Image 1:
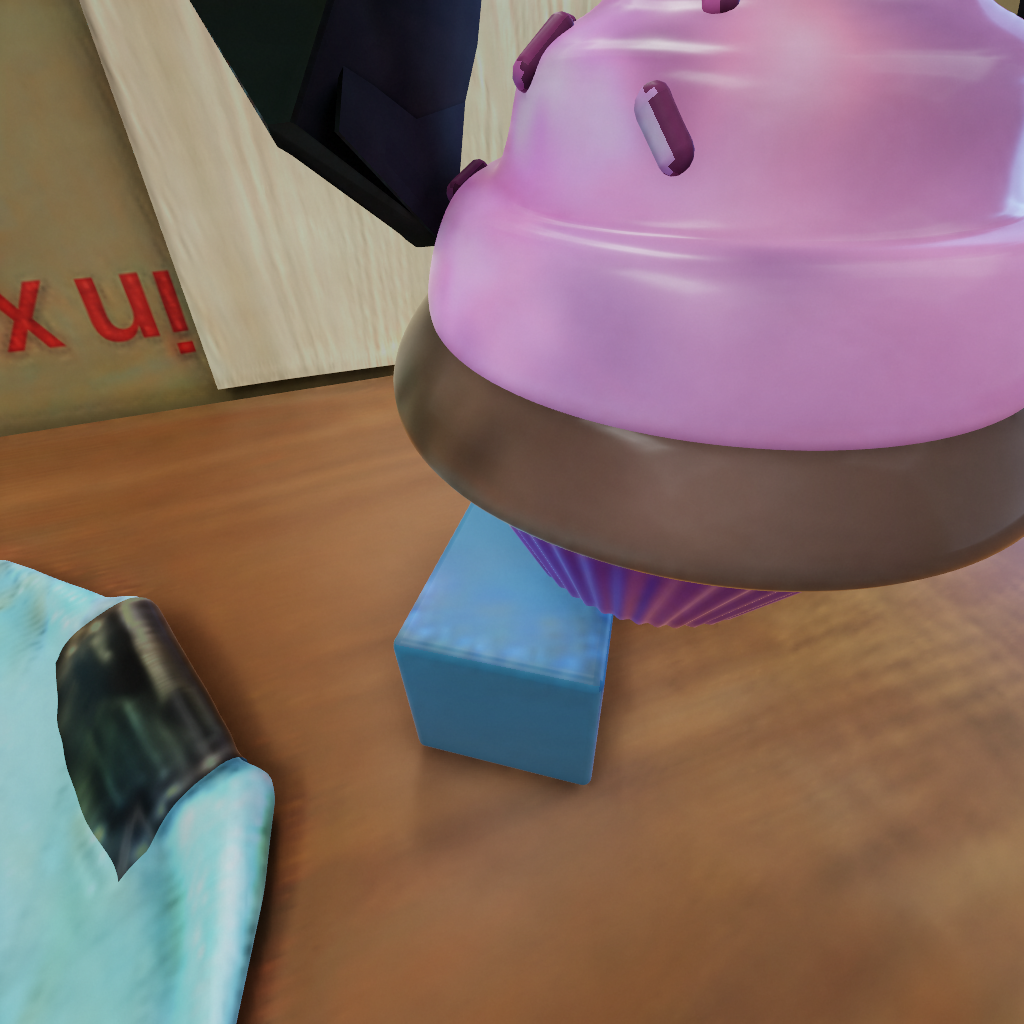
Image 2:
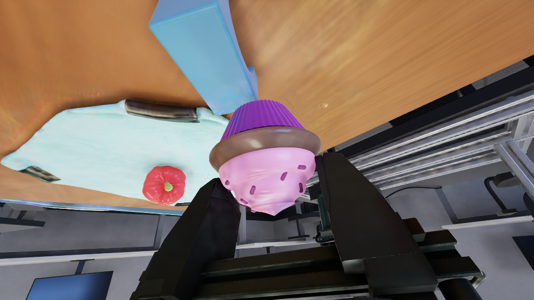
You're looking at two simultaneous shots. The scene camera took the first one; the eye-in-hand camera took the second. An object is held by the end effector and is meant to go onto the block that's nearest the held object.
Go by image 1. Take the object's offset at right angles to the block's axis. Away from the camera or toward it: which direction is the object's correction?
Away from the camera.

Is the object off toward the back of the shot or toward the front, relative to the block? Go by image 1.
Toward the front

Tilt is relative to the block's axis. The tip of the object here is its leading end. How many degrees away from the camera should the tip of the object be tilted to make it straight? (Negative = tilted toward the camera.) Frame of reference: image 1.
-7°

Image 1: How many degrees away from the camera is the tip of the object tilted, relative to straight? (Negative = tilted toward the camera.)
7°

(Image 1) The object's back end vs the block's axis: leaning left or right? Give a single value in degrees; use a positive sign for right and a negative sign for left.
1
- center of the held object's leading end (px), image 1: (646, 530)
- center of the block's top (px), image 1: (537, 529)
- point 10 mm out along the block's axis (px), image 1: (537, 483)
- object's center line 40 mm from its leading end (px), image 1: (741, 134)
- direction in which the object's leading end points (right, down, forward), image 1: [0.02, 0.72, 0.70]
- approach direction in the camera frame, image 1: [0.03, 0.80, 0.60]
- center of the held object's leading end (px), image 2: (259, 115)
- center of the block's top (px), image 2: (216, 76)
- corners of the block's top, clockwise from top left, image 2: (145, 26), (216, 2), (259, 107), (216, 117)
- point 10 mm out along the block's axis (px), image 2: (215, 90)
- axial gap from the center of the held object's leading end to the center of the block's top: 17.0 mm
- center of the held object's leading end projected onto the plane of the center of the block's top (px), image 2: (258, 93)
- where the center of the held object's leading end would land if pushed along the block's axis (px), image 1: (631, 620)

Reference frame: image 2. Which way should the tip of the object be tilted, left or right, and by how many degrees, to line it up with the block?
Right, 4 degrees

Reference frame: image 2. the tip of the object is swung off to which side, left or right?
left
